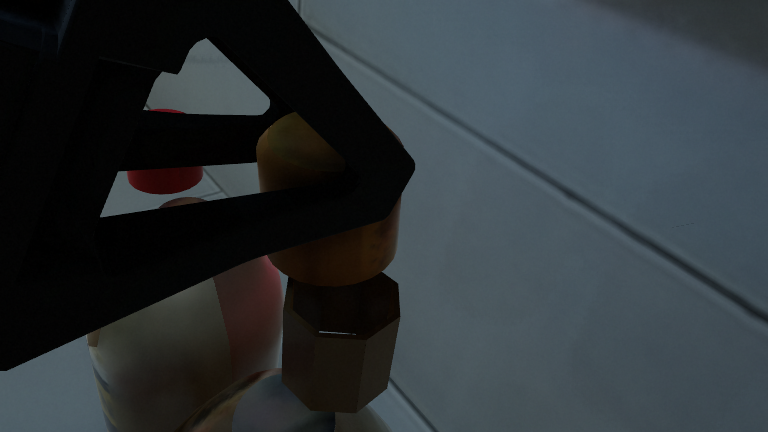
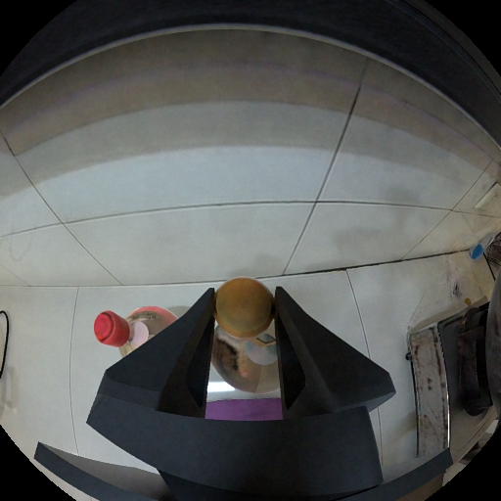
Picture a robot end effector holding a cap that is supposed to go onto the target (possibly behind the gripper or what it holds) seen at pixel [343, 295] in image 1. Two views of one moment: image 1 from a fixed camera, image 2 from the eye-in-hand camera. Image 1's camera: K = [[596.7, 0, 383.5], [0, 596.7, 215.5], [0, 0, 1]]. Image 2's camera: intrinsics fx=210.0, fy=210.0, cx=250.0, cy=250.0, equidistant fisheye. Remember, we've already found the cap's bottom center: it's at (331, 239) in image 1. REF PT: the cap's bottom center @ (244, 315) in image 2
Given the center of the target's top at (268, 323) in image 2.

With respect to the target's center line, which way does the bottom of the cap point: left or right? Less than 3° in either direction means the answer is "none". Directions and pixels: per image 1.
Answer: none
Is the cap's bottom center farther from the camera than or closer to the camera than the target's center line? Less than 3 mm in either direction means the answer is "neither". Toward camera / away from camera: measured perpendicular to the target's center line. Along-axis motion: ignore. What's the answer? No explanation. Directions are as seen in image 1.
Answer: Farther
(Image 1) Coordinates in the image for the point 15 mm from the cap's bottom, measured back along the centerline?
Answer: (332, 190)
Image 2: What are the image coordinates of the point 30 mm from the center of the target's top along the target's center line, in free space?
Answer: (276, 311)
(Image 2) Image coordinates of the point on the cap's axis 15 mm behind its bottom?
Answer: (245, 310)
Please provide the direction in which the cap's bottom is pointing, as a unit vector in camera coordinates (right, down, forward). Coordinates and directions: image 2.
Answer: [-0.06, 0.48, 0.88]
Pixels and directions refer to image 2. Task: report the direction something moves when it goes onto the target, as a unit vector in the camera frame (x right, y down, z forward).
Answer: [-0.07, 0.52, 0.85]
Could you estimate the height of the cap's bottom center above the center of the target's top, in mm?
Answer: 4.1
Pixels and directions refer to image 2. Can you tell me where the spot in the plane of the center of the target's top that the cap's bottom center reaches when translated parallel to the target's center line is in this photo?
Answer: (244, 316)
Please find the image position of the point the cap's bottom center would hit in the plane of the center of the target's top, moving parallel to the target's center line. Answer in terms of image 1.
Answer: (330, 251)
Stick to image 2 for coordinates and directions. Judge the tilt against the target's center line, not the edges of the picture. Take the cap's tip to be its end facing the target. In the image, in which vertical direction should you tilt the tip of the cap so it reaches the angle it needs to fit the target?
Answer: Down
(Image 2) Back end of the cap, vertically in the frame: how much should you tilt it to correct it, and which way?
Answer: 3°, up
